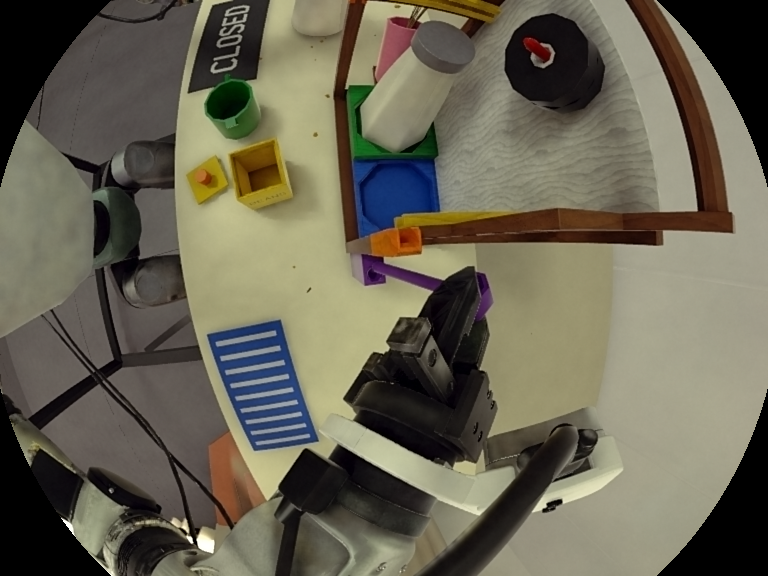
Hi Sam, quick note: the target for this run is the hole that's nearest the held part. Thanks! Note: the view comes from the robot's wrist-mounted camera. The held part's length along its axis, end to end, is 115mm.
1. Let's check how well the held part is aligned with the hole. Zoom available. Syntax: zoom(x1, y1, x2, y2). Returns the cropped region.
zoom(330, 220, 430, 320)
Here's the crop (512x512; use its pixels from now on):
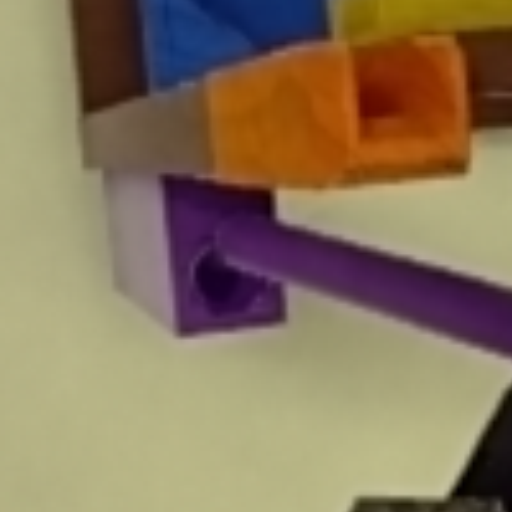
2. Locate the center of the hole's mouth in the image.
[227, 275]
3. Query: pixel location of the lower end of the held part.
[232, 236]
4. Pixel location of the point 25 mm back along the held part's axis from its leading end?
[318, 262]
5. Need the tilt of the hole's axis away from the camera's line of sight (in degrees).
12
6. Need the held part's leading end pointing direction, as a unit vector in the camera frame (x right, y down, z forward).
[-0.56, -0.23, 0.80]
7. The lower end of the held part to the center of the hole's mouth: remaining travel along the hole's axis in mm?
Hard to tell from nearly end-on: about 0 to 7 mm. A look from the side would help.
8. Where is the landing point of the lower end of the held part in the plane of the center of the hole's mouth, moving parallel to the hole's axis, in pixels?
[228, 234]
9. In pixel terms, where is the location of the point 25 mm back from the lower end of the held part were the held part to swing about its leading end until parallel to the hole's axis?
[265, 244]
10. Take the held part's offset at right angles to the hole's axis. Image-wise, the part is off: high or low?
High
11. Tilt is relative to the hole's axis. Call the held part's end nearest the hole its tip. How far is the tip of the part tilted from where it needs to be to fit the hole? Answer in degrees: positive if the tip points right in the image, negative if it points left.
-21°
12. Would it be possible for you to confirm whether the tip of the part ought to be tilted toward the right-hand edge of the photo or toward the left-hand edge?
It ought to be tilted toward the right-hand edge.
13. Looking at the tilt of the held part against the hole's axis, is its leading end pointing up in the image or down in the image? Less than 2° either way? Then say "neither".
up
